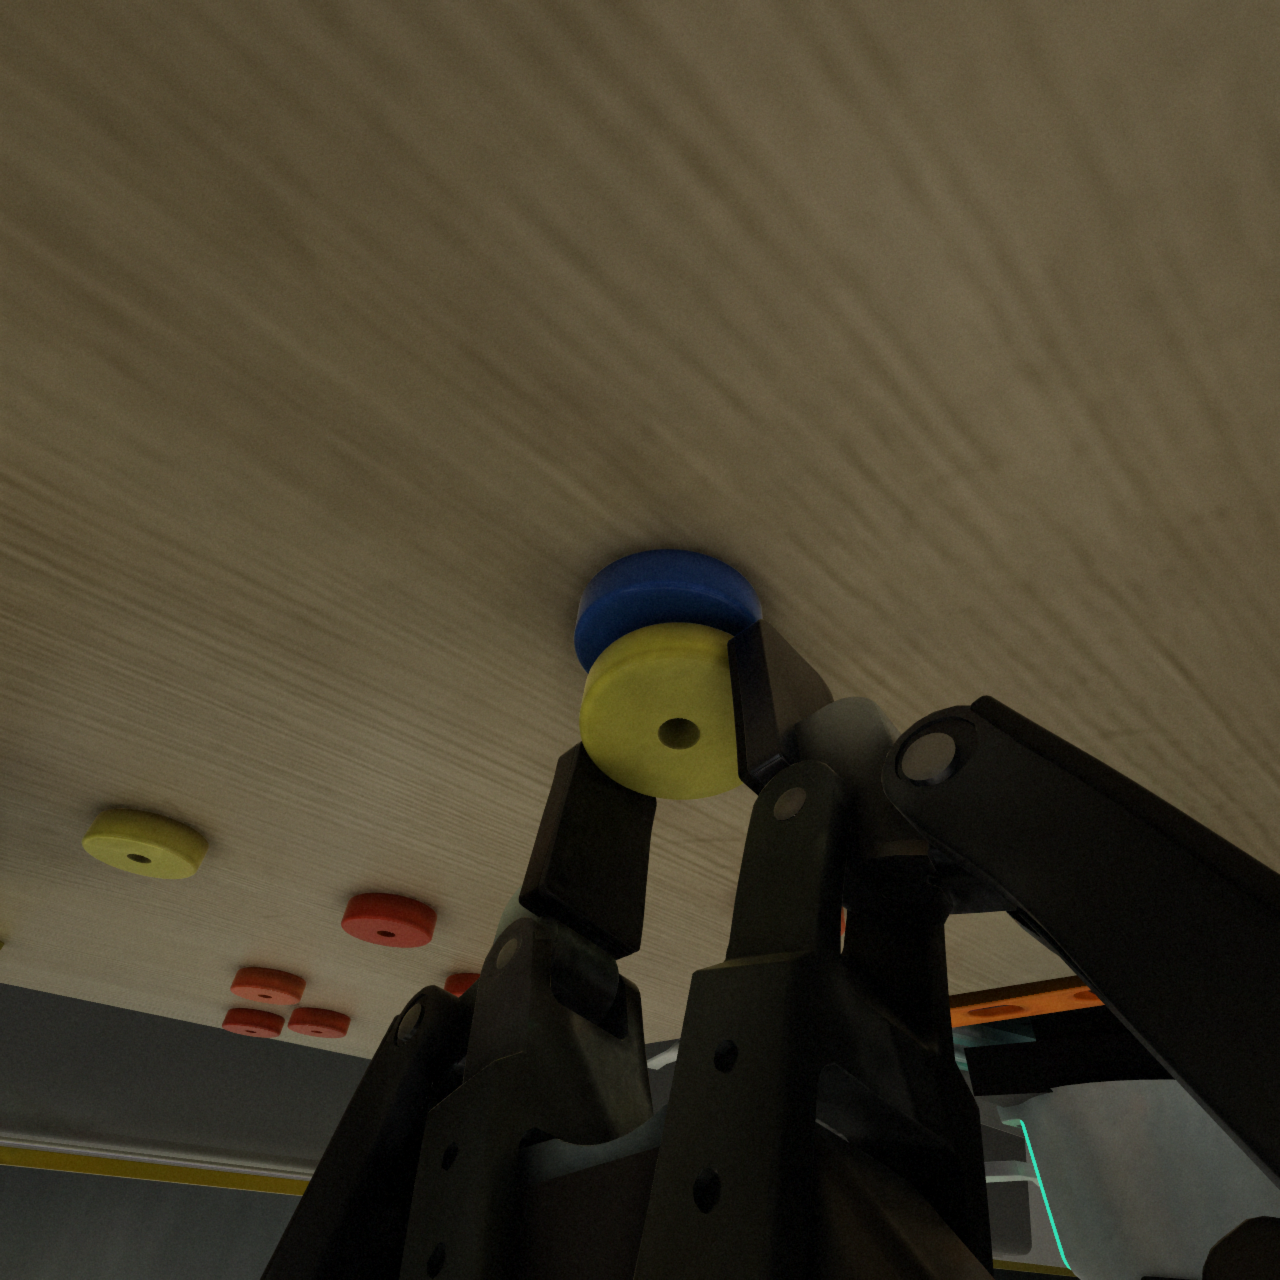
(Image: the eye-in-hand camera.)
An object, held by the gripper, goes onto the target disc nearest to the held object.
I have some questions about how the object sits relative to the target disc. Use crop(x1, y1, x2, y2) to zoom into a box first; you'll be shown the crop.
crop(470, 550, 810, 890)
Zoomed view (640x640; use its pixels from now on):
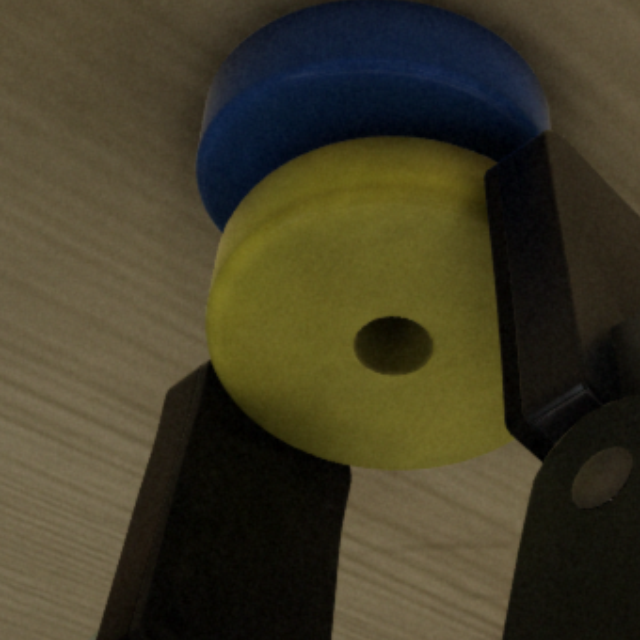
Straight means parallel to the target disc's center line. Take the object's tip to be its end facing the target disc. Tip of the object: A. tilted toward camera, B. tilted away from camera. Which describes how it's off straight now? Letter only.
B
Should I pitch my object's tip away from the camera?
No.
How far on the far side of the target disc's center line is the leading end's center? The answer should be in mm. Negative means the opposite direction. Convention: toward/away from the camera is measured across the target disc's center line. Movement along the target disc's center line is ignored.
5.3
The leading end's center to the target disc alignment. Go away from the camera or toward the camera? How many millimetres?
Toward, 5.3 mm
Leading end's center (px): [393, 278]
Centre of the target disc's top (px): [372, 194]
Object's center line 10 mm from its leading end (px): [391, 345]
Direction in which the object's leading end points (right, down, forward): [0.06, -0.58, 0.82]
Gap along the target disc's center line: 6.7 mm
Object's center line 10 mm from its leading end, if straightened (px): [390, 360]
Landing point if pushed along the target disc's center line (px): [395, 228]
